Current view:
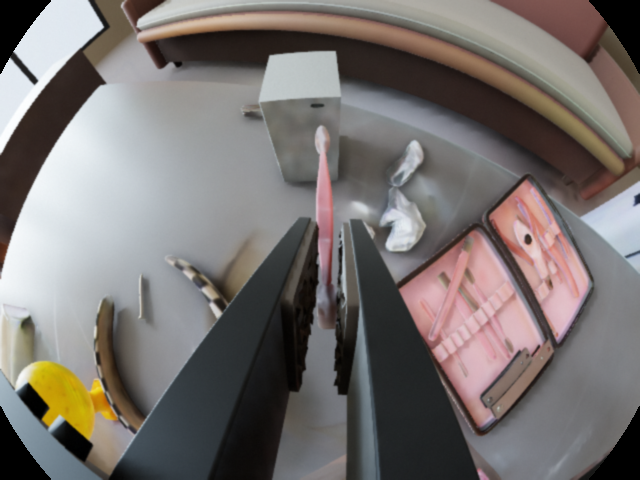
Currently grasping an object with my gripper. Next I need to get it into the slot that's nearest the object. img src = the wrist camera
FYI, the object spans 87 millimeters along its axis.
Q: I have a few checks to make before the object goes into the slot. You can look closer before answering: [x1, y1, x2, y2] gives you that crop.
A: [250, 40, 390, 180]
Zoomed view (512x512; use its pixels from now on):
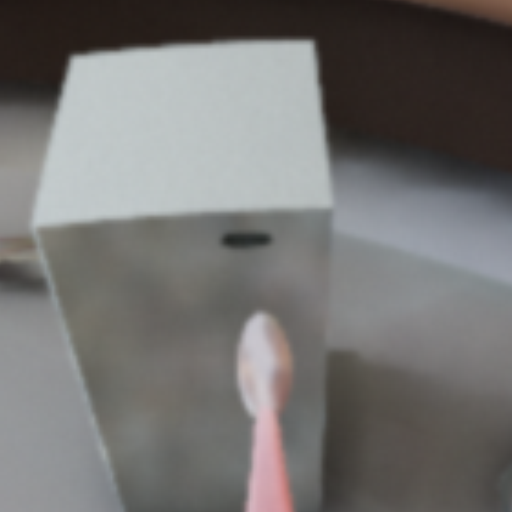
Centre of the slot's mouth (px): (246, 240)
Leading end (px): (261, 317)
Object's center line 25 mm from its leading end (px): (269, 474)
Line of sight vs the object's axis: 46°
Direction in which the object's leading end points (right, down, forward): [-0.03, -0.95, 0.31]
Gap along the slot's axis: 23.2 mm
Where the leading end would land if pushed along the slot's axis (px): (259, 205)
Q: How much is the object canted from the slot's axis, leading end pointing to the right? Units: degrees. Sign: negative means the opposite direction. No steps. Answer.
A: -1
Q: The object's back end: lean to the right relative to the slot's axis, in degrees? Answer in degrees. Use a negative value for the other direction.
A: +1
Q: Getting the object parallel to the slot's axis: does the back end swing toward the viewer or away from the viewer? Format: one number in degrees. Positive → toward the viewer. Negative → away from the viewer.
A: 0
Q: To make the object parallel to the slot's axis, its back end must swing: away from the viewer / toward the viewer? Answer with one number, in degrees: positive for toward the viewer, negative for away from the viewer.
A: 0
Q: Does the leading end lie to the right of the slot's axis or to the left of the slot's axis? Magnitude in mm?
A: Right, 2.0 mm
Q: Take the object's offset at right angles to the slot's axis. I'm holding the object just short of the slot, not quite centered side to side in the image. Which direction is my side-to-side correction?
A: Leftward.
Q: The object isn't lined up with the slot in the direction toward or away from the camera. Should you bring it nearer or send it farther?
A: Farther
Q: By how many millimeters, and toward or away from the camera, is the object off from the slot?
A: 6.9 mm toward the camera.
